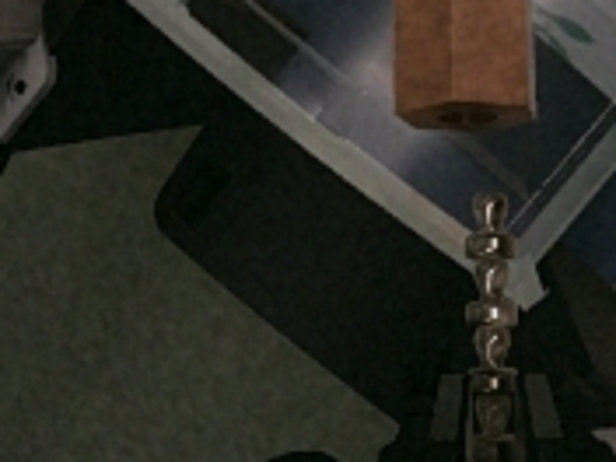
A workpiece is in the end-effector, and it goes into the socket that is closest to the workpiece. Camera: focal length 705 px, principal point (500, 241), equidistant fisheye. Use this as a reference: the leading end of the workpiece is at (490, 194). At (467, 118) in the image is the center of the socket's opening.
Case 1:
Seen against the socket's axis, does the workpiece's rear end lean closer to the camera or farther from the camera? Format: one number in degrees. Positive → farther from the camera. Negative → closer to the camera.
-5.9
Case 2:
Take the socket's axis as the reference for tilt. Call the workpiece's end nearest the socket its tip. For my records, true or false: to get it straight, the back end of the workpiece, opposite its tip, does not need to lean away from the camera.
False
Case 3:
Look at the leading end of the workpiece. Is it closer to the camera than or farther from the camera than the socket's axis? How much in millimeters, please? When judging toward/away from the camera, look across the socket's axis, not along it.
Can't tell exactly from this view: probably between 15 mm closer and 2 mm farther. A closer look or another angle would help.
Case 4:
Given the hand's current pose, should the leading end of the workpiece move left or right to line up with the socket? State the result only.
left
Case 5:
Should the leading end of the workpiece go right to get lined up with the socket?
no
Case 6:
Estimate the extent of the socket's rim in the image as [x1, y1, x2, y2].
[438, 111, 497, 124]
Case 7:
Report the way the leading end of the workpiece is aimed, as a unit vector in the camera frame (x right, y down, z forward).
[-0.02, -0.99, 0.15]
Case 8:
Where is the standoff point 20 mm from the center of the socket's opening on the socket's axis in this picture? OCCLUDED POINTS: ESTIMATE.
(469, 199)
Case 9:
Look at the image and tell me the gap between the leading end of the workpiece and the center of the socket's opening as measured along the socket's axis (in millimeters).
19 mm
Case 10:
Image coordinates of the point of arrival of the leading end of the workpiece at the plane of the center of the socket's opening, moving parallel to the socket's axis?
(487, 114)
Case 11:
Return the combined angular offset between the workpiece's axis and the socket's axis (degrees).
5.9°
